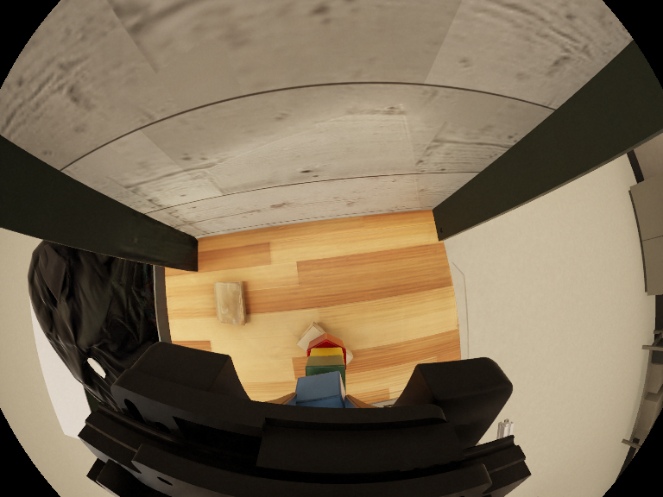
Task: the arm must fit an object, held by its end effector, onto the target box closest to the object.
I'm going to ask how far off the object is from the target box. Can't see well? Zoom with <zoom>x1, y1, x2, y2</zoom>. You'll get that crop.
<zoom>270, 340, 370, 440</zoom>
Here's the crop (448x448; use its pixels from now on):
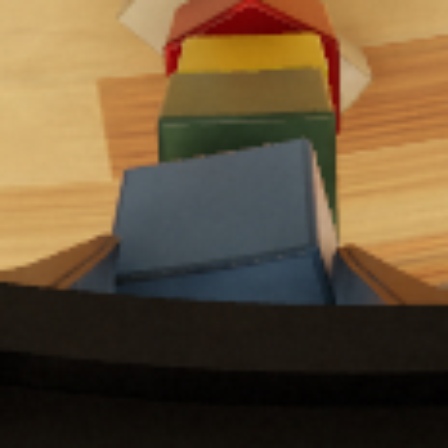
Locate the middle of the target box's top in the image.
(248, 195)
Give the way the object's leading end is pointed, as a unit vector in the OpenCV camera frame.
[-0.01, -0.09, 1.00]
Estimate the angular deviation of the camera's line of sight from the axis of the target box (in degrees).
22
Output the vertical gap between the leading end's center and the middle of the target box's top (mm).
13.7
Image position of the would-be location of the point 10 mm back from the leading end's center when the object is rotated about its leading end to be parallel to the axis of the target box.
(238, 255)
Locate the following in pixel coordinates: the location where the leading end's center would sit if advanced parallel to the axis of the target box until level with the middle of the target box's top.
(238, 197)
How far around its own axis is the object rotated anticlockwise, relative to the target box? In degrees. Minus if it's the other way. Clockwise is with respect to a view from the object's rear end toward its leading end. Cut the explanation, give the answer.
11
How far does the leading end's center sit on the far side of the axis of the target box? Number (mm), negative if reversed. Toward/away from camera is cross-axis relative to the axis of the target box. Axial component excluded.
0.5
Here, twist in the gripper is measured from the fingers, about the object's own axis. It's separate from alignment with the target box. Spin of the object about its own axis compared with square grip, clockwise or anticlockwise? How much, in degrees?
16 degrees anticlockwise
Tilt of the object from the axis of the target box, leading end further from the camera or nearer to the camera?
nearer
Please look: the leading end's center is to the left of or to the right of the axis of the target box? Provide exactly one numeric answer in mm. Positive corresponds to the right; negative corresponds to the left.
-1.6
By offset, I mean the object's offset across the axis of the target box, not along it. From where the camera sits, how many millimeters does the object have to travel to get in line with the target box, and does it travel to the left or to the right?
1.6 mm, to the right
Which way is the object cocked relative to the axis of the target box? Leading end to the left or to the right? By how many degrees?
1 degree right
